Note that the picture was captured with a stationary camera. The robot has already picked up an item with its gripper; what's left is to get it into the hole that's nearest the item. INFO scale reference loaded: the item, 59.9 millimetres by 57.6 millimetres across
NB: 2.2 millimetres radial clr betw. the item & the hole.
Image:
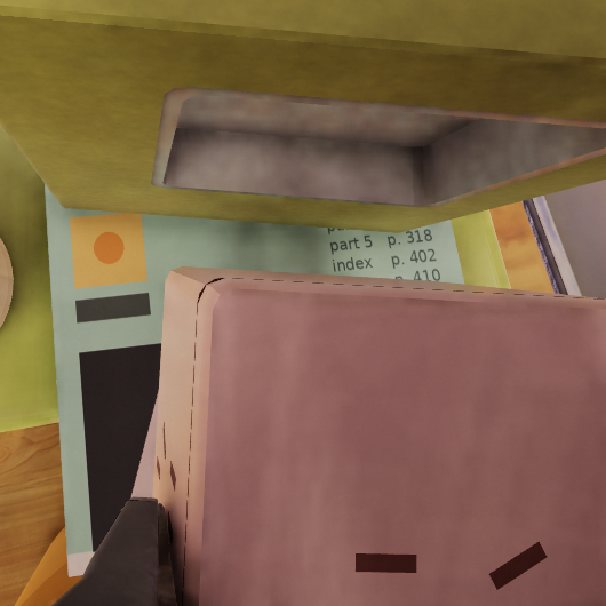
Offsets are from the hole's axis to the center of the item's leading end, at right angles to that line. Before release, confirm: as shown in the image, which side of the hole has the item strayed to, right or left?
Right
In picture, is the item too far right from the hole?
Yes
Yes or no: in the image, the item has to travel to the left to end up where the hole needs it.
Yes
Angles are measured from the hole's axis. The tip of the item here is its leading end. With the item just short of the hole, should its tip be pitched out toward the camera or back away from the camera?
Back away from the camera
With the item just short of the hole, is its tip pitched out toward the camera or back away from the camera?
Out toward the camera
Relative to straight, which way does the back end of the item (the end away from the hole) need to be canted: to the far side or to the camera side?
Camera side
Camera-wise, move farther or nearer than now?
Farther
